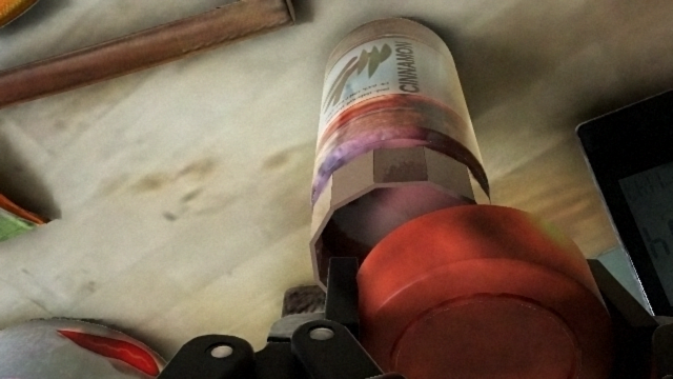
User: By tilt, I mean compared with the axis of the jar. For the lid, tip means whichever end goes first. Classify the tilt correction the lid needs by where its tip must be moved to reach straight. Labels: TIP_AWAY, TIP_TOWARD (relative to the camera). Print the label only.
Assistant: TIP_TOWARD
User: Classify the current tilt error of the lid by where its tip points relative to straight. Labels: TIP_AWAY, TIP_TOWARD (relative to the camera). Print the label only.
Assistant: TIP_AWAY
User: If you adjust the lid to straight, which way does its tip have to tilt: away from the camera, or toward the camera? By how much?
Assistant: Toward the camera, 4.0 degrees
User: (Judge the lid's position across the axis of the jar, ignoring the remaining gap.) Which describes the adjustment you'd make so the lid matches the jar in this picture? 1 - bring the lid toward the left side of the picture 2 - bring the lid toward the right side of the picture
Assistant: 1
